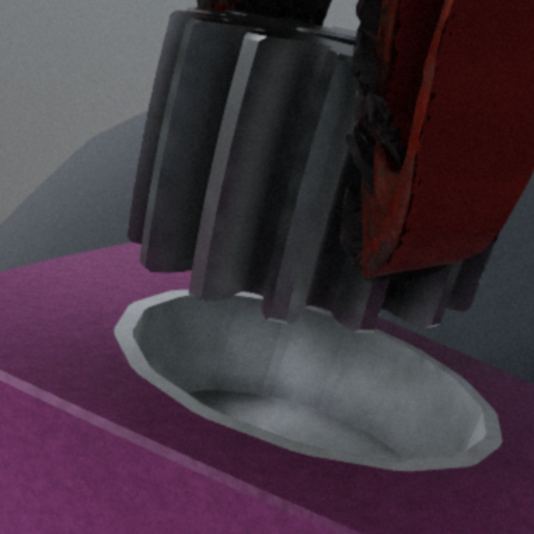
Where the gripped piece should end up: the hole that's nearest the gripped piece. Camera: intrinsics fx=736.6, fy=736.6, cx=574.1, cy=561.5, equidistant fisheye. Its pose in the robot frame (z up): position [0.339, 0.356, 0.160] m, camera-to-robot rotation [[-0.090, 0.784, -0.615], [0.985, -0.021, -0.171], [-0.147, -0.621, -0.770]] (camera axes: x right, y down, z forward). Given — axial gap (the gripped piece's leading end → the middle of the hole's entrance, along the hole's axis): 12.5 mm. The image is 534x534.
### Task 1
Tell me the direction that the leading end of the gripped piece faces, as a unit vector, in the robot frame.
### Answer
[0.24, -0.49, -0.84]
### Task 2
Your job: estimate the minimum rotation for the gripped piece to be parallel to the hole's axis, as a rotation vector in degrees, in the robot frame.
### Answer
[-3, -9, 4]
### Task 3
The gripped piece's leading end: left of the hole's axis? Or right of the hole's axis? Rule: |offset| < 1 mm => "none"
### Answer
Left
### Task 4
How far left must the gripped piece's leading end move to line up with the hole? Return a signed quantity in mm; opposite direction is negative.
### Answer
-5.8
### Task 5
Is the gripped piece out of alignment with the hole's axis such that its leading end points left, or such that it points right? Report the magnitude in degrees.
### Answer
5.2 degrees right
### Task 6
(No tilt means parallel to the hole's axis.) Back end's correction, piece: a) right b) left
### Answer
a
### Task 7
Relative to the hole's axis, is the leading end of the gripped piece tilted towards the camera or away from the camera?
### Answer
Away
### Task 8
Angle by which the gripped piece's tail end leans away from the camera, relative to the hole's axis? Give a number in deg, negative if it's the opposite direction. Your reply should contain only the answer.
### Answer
-8.7
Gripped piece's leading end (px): (304, 250)
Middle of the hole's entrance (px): (315, 362)
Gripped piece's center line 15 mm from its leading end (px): (338, 130)
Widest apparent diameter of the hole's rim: 364 px
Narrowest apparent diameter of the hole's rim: 129 px
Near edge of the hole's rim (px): (298, 442)
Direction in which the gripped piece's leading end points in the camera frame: [-0.38, 0.72, 0.58]
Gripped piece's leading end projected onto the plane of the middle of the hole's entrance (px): (272, 345)
